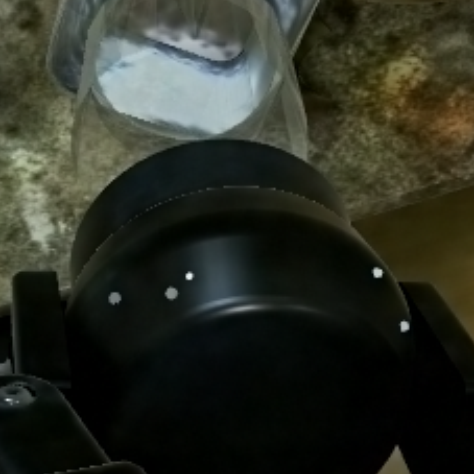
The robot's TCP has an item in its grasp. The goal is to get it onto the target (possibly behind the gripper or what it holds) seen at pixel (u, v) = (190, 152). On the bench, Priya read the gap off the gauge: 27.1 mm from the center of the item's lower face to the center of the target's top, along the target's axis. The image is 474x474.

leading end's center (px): (213, 265)
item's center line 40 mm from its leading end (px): (248, 428)
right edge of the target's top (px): (305, 146)
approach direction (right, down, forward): [0.10, -0.47, 0.87]
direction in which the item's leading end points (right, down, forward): [0.01, -0.45, 0.89]
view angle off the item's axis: 35 degrees
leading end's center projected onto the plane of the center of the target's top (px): (208, 181)
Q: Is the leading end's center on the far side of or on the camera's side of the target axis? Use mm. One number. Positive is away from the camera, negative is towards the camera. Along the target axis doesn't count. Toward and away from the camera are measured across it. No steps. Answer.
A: 6.4
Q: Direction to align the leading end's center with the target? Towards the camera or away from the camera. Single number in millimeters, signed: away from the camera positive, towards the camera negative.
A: -6.4
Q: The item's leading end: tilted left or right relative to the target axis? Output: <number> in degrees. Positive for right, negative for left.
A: -5
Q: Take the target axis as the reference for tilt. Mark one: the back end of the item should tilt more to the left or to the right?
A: left
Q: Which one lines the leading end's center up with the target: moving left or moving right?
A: left
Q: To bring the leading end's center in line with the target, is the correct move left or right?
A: left
